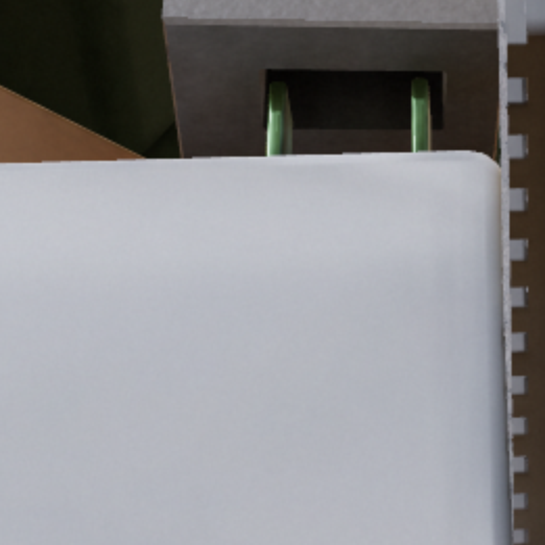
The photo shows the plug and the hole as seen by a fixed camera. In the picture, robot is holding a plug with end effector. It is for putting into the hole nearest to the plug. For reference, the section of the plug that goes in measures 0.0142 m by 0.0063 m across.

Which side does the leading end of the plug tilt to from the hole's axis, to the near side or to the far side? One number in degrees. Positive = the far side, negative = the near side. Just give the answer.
-1

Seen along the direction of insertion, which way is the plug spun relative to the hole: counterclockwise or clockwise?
It's spun counterclockwise.

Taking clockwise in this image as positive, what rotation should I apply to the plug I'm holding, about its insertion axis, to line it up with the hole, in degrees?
+4°

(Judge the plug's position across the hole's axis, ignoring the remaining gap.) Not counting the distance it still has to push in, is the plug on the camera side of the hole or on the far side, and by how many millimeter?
On the camera side, 2.6 mm.
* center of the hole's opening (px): (353, 100)
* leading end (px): (351, 99)
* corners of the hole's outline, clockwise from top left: (258, 68), (447, 71), (443, 130), (262, 128)
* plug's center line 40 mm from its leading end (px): (342, 501)
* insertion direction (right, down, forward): [-0.09, -0.81, 0.58]
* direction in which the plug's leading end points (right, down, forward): [-0.08, -0.82, 0.57]
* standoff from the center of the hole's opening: 1.9 mm
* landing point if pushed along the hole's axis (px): (351, 83)
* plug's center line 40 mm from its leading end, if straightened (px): (344, 498)
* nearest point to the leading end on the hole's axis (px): (353, 116)
